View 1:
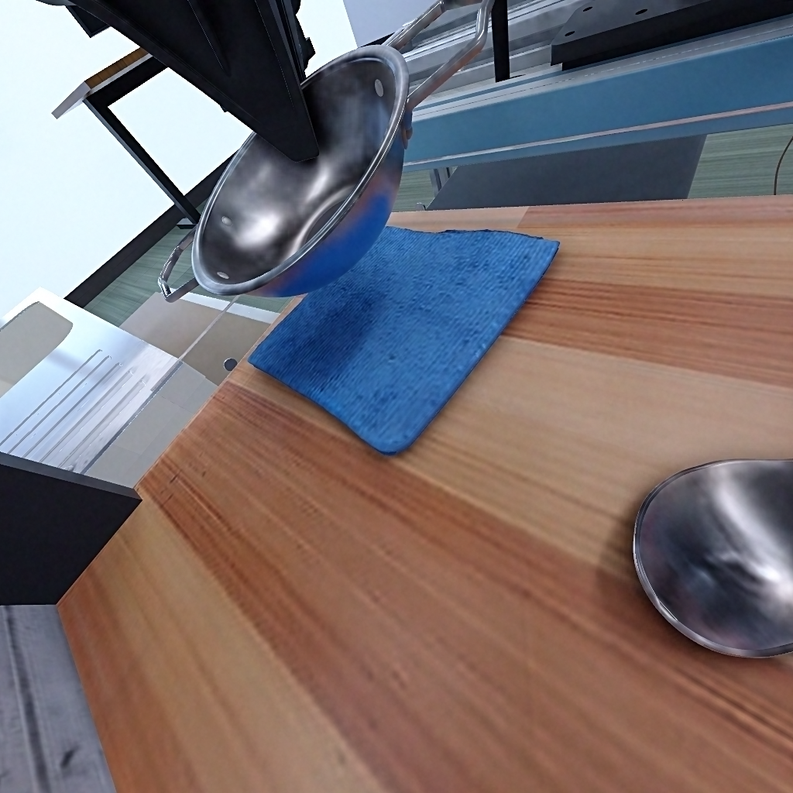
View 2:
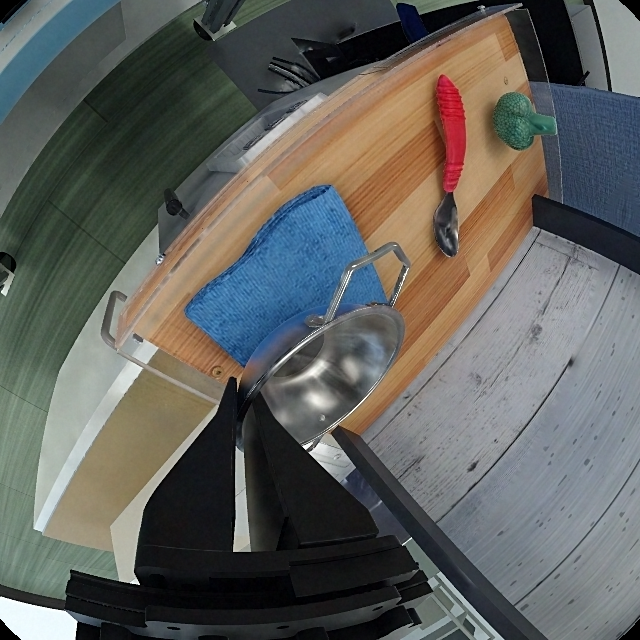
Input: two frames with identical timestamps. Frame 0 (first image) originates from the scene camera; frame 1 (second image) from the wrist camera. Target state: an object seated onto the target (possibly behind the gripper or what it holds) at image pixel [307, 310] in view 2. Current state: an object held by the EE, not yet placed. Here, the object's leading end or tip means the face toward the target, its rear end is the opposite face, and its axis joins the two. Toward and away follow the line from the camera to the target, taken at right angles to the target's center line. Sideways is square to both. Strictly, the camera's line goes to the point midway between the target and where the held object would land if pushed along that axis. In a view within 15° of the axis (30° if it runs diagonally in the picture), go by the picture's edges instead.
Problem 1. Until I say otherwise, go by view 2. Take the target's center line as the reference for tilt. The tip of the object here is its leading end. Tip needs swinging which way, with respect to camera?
Away from the camera.
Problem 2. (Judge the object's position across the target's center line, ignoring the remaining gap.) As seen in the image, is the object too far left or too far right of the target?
Too far left
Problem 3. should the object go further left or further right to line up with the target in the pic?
further right
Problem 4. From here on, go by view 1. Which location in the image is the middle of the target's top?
(385, 304)
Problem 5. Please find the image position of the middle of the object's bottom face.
(335, 234)
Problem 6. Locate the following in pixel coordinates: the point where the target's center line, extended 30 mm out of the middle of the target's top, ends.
(354, 243)
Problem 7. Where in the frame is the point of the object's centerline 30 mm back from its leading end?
(278, 167)
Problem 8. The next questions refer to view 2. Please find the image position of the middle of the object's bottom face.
(295, 351)
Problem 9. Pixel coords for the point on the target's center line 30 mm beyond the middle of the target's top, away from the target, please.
(334, 335)
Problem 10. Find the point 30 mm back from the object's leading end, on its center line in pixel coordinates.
(330, 394)
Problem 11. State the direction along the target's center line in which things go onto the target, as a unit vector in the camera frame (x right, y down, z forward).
[-0.49, -0.46, 0.75]
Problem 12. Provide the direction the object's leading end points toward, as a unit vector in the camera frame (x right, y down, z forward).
[-0.57, -0.60, 0.56]
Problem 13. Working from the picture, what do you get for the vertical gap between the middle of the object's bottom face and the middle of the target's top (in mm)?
27.1 mm
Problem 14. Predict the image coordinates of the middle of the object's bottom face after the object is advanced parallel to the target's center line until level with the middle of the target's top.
(275, 326)
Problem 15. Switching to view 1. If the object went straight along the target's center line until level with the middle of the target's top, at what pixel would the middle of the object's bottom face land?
(363, 285)
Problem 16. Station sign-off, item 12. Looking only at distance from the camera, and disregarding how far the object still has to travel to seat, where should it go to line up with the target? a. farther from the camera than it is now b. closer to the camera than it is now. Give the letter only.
b
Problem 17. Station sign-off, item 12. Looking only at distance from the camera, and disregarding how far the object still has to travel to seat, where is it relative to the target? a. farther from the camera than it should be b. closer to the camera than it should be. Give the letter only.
a
